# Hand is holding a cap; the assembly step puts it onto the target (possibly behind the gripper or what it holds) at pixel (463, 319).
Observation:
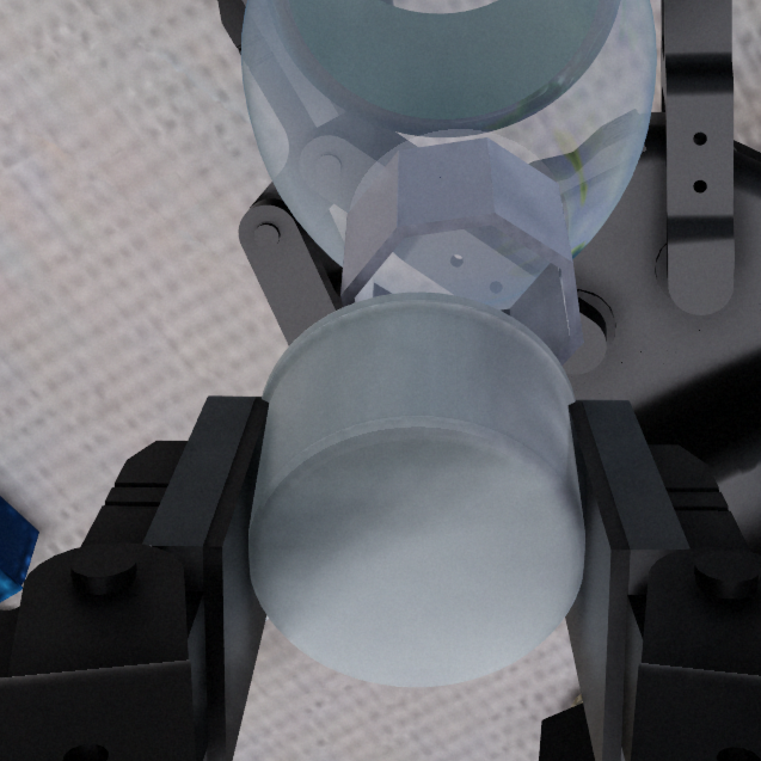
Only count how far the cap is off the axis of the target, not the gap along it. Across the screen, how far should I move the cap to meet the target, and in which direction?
5.1 mm to the right

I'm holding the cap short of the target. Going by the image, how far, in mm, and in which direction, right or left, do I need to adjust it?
5.1 mm, right

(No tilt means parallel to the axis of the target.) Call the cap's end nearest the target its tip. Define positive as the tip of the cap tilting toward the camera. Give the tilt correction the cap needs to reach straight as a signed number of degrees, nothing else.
2

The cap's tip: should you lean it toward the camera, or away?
toward

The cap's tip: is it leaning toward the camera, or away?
away

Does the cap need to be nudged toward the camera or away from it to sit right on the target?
Toward it

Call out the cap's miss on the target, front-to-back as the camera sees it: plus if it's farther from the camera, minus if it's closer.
+8.6 mm

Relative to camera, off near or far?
Far
